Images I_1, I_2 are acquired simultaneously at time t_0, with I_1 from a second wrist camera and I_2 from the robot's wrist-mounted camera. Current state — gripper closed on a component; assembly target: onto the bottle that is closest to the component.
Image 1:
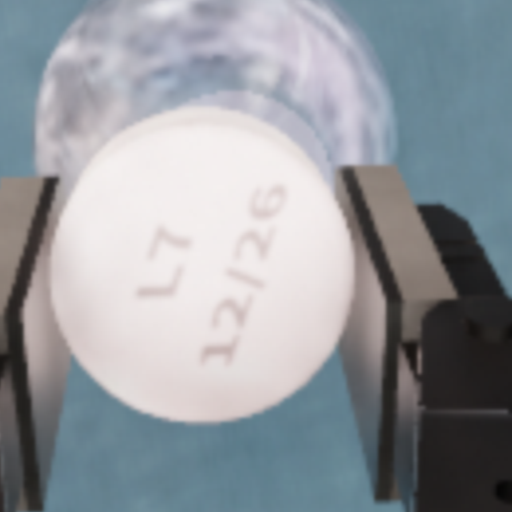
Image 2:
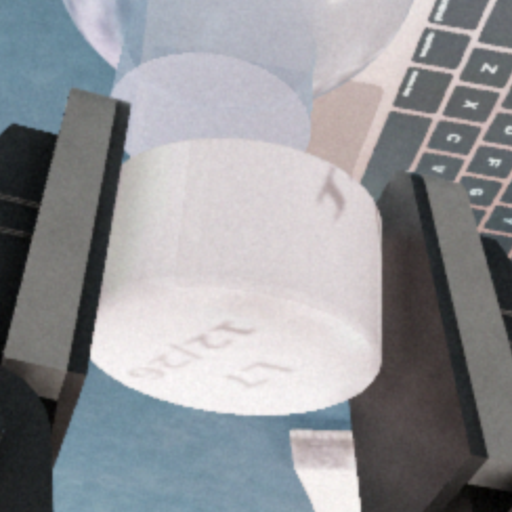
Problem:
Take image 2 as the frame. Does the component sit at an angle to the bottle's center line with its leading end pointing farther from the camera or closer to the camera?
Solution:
closer
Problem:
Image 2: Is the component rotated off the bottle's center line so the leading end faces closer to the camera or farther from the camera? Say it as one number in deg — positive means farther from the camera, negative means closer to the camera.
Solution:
-4
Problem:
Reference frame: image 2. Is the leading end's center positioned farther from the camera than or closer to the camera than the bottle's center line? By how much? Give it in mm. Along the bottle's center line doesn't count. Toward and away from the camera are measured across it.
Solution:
closer, 2 mm
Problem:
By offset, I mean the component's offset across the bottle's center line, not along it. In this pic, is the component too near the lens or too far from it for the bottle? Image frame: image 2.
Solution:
Too near
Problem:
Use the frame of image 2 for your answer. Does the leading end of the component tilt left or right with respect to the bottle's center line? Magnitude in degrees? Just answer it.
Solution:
left, 1°
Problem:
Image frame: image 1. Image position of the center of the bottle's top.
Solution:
(232, 192)
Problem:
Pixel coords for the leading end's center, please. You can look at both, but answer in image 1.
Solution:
(201, 245)
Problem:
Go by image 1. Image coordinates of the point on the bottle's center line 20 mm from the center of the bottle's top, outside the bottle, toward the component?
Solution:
(245, 228)
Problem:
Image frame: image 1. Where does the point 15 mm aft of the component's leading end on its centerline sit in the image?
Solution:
(203, 271)
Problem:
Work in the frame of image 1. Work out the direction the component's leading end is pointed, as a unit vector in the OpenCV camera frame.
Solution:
[0.04, -0.13, 0.99]
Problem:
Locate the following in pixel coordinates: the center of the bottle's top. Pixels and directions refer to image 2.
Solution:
(207, 125)
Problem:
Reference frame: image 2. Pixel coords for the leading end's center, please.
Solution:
(238, 219)
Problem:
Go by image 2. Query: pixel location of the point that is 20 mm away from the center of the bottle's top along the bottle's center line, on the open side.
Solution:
(186, 257)
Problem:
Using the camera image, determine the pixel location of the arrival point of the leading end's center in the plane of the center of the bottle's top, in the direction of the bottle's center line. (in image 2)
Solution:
(250, 121)
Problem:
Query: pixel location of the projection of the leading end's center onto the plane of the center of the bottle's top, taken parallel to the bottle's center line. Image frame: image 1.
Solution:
(195, 217)
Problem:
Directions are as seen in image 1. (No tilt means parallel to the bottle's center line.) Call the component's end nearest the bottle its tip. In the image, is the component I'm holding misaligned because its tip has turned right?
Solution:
Yes
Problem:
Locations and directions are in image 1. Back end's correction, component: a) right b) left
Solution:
a
